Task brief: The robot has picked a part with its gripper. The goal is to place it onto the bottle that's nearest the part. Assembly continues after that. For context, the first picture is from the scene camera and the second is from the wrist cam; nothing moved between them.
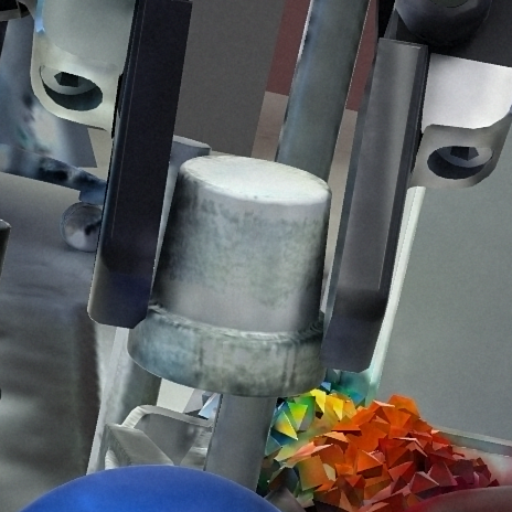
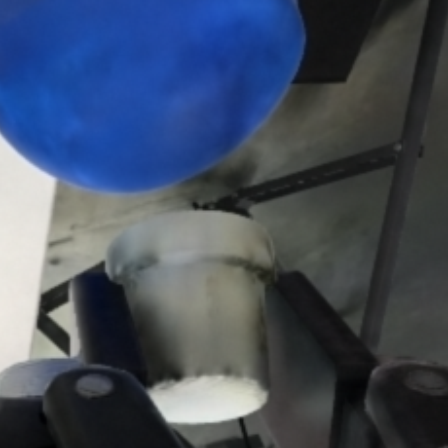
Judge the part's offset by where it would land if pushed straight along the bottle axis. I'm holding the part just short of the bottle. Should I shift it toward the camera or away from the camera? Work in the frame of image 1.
I should shift it away from the camera.

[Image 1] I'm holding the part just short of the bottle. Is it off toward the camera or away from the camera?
It's off toward the camera.
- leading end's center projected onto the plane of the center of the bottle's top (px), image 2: [171, 173]
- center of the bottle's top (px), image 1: [192, 474]

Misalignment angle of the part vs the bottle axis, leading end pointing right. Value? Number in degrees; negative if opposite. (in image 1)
3

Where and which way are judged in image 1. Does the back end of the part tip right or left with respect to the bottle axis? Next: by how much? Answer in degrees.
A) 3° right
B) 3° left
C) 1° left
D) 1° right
B
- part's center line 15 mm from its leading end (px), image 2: [195, 339]
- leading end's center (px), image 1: [225, 364]
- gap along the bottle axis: 15.9 mm

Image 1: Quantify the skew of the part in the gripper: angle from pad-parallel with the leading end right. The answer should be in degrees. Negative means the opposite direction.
1
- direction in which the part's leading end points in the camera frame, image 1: [-0.16, 0.94, 0.29]
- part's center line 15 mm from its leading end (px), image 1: [243, 251]
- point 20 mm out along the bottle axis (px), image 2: [191, 254]

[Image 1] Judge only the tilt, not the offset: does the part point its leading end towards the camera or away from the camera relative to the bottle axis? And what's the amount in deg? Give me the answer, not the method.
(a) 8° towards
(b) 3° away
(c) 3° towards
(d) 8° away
d

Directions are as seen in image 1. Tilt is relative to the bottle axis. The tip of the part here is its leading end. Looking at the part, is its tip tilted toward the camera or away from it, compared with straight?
away
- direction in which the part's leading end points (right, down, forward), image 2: [0.01, -0.89, 0.45]
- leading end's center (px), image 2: [187, 251]
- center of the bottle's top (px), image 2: [170, 154]
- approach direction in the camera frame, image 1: [-0.22, 0.96, 0.16]
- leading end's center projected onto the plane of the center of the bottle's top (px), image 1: [198, 483]
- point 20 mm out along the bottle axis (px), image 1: [226, 324]

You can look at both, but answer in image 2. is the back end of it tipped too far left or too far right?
left

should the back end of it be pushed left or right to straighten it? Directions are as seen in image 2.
right
